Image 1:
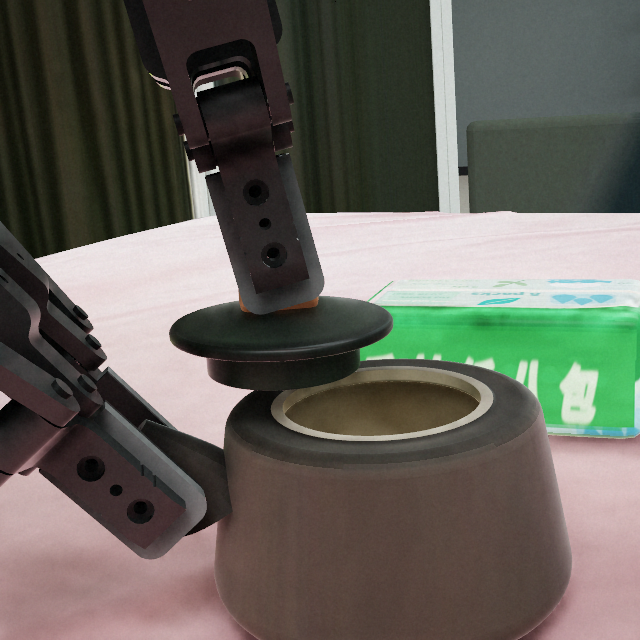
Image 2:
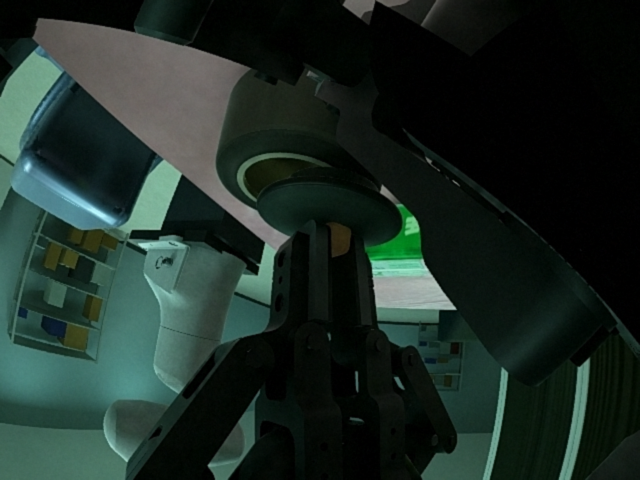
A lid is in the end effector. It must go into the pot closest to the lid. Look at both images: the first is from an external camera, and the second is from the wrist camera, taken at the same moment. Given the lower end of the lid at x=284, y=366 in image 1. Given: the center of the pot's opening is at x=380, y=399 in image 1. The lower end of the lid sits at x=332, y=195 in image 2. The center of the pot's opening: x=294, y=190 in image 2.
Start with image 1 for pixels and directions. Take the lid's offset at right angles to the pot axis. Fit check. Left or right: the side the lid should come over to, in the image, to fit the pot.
Right
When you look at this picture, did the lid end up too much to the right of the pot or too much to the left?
left
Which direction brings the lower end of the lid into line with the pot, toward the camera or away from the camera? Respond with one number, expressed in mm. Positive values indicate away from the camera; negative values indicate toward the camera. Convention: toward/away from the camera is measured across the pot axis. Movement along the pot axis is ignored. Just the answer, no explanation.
-4.4
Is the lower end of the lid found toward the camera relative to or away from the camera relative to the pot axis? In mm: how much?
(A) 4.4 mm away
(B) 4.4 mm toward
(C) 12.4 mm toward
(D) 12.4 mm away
A
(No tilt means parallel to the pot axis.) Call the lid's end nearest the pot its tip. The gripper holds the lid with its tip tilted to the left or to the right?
The tip is tilted to the left.
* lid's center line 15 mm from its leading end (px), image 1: x=280, y=313
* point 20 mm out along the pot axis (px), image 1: x=376, y=328
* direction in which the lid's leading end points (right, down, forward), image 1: [0.05, 0.97, 0.24]
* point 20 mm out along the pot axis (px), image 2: x=287, y=226
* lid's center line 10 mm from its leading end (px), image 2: x=329, y=215
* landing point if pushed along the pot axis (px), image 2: x=335, y=176
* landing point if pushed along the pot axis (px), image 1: x=287, y=401
